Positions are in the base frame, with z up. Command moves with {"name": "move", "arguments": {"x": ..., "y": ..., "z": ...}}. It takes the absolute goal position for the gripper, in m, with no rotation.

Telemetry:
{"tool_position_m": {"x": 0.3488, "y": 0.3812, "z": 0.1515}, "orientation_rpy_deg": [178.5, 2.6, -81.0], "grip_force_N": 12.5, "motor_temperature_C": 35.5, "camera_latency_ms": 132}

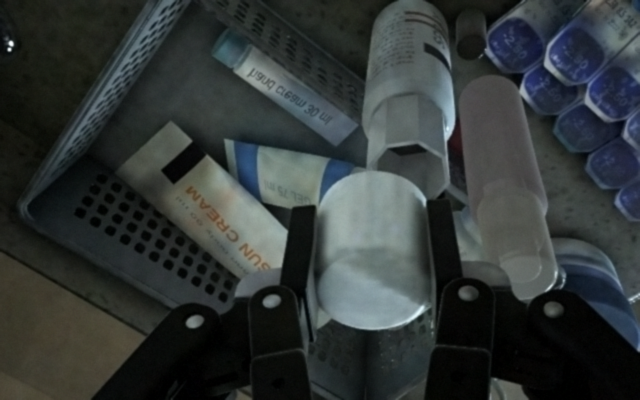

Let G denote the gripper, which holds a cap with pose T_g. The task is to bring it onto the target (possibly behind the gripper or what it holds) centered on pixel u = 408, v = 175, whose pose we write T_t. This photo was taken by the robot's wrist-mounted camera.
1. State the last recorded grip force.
12.5 N
